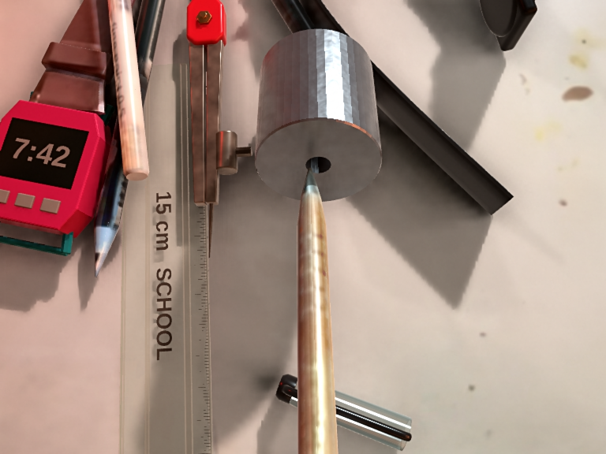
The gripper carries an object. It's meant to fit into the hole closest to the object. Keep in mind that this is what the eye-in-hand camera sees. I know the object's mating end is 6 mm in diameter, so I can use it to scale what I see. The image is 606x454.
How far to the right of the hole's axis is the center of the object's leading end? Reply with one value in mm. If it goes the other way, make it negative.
-2.4
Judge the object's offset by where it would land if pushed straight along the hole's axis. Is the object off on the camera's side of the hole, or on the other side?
the camera's side
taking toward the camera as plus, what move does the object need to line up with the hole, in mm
-0.7 mm
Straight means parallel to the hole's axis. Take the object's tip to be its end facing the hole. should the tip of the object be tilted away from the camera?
no
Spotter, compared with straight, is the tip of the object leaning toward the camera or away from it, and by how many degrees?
Away from the camera, 8°
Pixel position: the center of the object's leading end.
(309,168)
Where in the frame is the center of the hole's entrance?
(318,165)
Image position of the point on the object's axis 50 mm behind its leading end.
(313,323)
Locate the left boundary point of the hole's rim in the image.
(305,165)
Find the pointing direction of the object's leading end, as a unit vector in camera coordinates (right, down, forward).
[-0.01, -0.75, 0.66]
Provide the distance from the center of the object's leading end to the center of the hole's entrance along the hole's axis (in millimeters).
2.0 mm
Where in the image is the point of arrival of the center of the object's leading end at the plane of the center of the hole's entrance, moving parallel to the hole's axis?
(309,163)
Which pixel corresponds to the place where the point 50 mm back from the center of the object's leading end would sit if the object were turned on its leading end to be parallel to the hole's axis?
(311,338)
